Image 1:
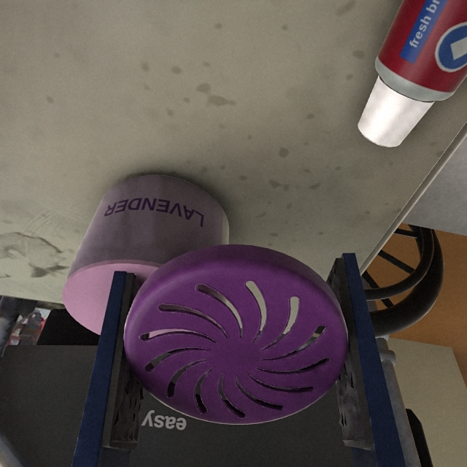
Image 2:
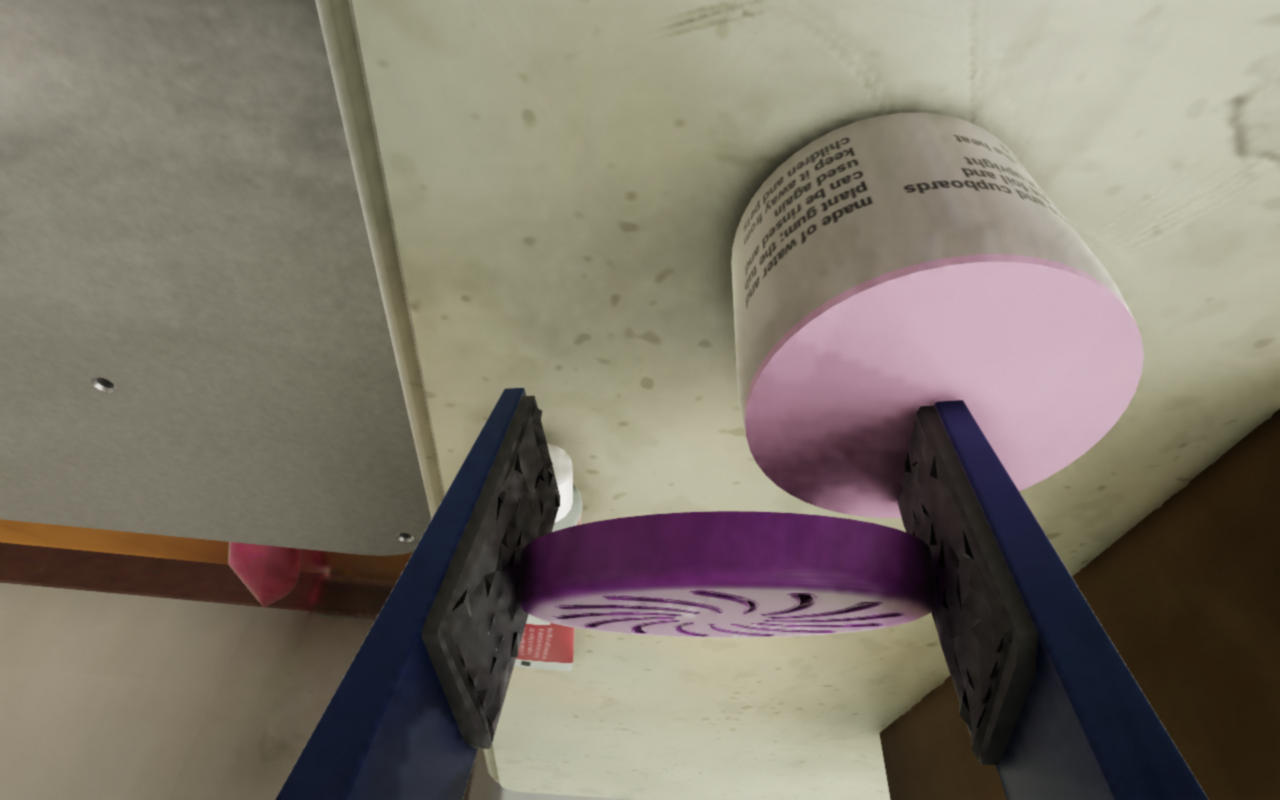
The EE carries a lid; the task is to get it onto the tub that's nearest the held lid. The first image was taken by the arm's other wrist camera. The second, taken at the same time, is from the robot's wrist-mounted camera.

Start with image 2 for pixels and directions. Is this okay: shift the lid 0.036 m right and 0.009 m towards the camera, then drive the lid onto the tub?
Not yet. Tilt the lid's back end 4° right and 18° towards the camera, pivoting on its leading end. Then make that move, and guide it straight on.
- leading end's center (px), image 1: (235, 335)
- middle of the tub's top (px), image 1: (144, 312)
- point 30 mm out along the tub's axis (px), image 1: (124, 399)
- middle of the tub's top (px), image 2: (931, 415)
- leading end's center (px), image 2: (719, 564)
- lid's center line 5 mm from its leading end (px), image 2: (720, 596)
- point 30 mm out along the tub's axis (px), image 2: (994, 596)
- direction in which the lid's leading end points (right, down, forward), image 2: [0.02, -0.91, 0.42]
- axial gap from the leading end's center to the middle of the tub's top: 0.016 m
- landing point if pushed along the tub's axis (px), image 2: (715, 483)
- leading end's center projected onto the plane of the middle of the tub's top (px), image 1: (237, 290)
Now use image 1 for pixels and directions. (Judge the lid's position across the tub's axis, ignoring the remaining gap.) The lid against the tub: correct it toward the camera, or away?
away
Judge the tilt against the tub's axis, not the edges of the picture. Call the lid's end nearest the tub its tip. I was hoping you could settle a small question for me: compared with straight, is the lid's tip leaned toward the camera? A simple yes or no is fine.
No
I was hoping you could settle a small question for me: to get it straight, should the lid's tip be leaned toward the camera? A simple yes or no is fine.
Yes
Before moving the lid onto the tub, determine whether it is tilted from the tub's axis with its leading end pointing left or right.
right
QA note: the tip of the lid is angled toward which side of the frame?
Right
